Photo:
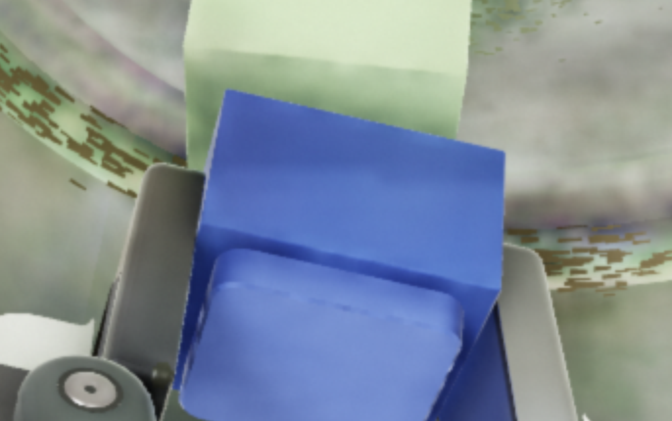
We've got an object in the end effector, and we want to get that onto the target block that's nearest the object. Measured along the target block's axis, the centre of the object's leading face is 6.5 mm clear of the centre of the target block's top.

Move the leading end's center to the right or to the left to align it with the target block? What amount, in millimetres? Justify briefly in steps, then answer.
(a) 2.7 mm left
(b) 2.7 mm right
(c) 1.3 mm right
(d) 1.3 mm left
Leading end at (335,204), target block at (318,144)
Gap along the axis ≈ 6.5 mm
Pushed straight on, it lands at (340,159)
Its miss has a component of 23.2 px to the right
Scale that way ≈ 8.54 px/mm
Offset = 23.2 / 8.54 = 2.7 mm
Final answer: a

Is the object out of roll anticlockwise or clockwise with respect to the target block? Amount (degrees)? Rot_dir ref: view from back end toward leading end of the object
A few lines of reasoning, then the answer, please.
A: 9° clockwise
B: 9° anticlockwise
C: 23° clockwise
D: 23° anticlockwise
Across its leading end, its midline runs from (202,174) to (468,234)
Matched to the target block, that would run from (200,188) to (472,221)
So it's rolled about 9° clockwise
Final answer: A

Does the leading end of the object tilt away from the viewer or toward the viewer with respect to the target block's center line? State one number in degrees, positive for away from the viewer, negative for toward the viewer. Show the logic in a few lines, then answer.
If it were straight, the object would be seen about 56° from end-on
It's seen about 51° from end-on
Its back end leans 56 - 51 = 5° toward the viewer, so its leading end points away from the viewer
Final answer: 5

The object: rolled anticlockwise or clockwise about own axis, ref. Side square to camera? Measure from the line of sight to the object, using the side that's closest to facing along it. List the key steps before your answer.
Across its leading end, its midline runs from (202,174) to (468,234)
Square to the camera, that would run from (200,187) to (471,222)
So it's rolled about 8° clockwise
Final answer: clockwise

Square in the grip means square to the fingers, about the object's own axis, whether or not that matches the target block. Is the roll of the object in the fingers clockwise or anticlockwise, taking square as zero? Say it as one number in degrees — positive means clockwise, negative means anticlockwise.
-1

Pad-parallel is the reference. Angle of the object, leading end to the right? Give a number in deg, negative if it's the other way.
1

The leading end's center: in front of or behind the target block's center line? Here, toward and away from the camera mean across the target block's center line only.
behind

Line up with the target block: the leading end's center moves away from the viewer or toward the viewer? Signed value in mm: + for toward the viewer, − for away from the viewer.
2.5
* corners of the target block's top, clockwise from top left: (181,43), (469,73), (442,234), (185,205)
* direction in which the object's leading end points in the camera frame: [0.15, -0.69, 0.71]
